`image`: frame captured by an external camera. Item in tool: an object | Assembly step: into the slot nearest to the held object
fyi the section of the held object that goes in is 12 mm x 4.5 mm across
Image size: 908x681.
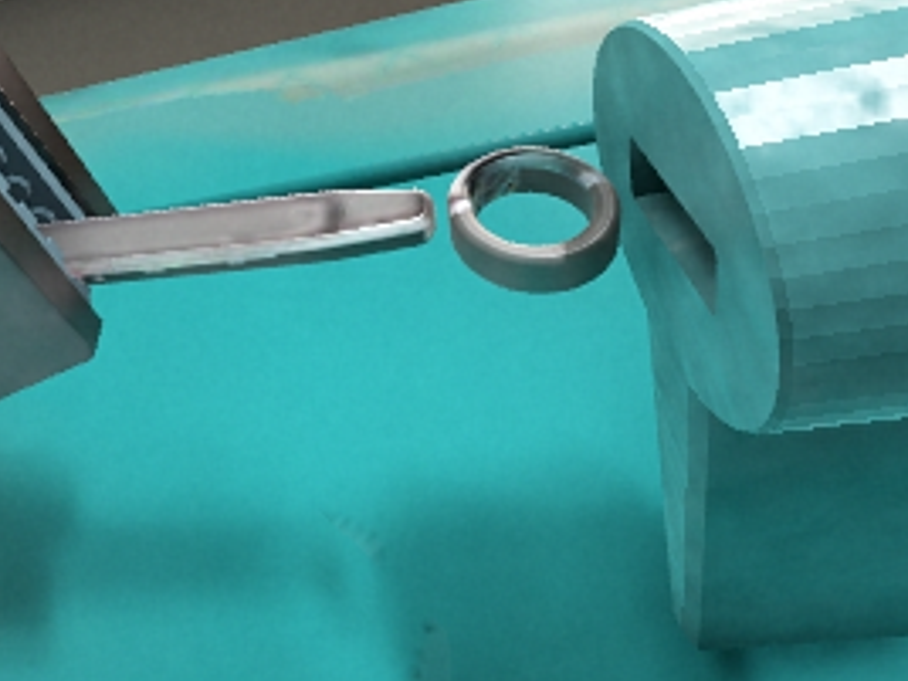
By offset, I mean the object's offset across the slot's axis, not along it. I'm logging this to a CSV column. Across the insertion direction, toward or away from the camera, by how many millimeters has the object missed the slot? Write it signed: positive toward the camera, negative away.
-6.9
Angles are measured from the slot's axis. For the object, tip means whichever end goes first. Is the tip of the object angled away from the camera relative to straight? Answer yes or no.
no
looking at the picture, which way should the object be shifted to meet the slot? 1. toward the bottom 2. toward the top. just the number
1
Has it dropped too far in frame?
No
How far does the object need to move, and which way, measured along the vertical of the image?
1.4 mm toward the bottom
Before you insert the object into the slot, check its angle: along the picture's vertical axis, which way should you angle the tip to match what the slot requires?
Up
